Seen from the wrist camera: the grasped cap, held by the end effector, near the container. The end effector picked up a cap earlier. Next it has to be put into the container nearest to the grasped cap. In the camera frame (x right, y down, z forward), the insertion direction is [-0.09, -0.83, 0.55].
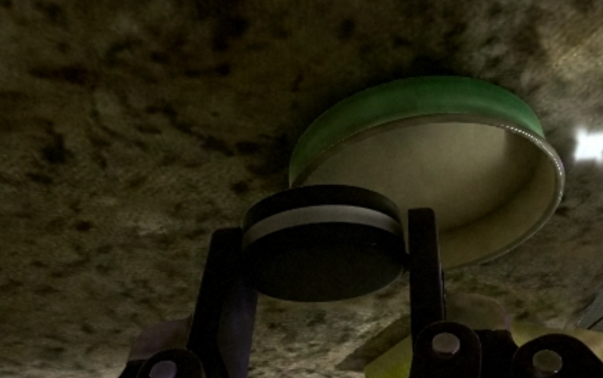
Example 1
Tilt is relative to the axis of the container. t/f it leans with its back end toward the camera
false
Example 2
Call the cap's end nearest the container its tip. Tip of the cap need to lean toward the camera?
No
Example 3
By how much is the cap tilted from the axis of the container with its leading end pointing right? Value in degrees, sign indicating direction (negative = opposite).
1
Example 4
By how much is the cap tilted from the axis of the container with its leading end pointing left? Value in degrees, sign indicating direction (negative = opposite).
-1
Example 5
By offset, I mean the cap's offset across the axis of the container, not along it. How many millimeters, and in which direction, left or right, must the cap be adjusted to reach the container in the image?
26.4 mm, right
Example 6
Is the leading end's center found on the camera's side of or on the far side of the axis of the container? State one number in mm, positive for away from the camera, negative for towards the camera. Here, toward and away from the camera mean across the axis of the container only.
-8.7
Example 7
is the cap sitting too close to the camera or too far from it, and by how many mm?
too close to the camera, 8.7 mm
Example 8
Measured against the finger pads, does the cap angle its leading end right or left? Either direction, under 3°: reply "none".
none
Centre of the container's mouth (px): (423, 213)
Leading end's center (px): (321, 223)
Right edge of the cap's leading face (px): (401, 214)
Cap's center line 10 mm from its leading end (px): (324, 260)
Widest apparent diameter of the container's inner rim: 269 px
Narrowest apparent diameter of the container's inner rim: 147 px
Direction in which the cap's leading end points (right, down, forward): [-0.08, -0.89, 0.45]
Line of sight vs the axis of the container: 57°
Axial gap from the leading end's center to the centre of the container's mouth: 4.6 mm
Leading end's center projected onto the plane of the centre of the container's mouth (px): (320, 208)
